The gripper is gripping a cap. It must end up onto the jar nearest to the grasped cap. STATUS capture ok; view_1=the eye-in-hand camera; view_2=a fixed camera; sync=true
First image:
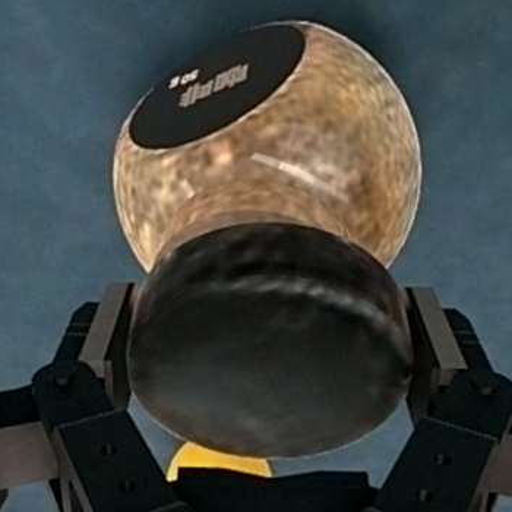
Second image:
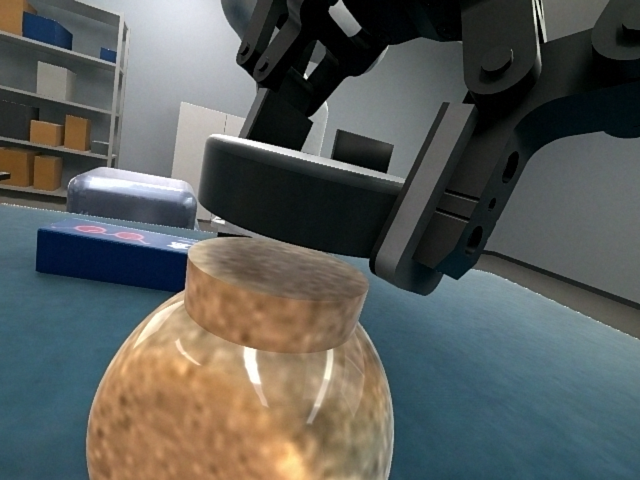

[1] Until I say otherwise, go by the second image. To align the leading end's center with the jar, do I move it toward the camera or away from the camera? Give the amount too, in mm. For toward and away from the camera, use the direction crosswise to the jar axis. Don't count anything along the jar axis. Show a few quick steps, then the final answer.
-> The second image: leading end at (312, 217), jar at (282, 262)
The first image: leading end at (267, 326), jar at (253, 293)
Let g be the gap along the axis, d the offset away from the second image's camera, and s the offset to the right in the second image
s ≈ 6.1 mm
In the second image it looks 14.7 mm out along the axis: 0.96 g + 0.29 d - 0.01 s = 14.7
In the first image it looks 4.2 mm across the axis (right is positive): -0.79 d + 0.61 s = 4.2
Solving: g = 15.6 mm, d = -0.6 mm
So: 0.6 mm away
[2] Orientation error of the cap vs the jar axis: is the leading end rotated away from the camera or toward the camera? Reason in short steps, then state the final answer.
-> If it were straight, the cap would be seen about 82° from end-on
It's seen about 79° from end-on
Its tail end leans 82 - 79 = 3° toward the camera, so its leading end points away from the camera
So: Away
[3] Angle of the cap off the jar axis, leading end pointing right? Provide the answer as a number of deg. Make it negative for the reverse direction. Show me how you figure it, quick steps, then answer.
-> Leading end at (312, 217)
10 mm back along its center line: (320, 184)
If it were straight, that would be at (320, 184)
The difference has a component of 0.7 px right
At about 3.47 px/mm, that's 0.7 / 3.47 = 0.2 mm
Its tail end leans asin(0.2 / 10) = 1° that way, so its leading end points left
So: -1
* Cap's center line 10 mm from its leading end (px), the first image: (267, 357)
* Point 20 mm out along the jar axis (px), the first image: (247, 350)
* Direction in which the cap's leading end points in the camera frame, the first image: [0.05, -0.66, 0.75]
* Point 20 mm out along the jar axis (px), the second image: (295, 198)
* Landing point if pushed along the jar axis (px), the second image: (302, 267)
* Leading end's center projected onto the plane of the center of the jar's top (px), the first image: (270, 282)
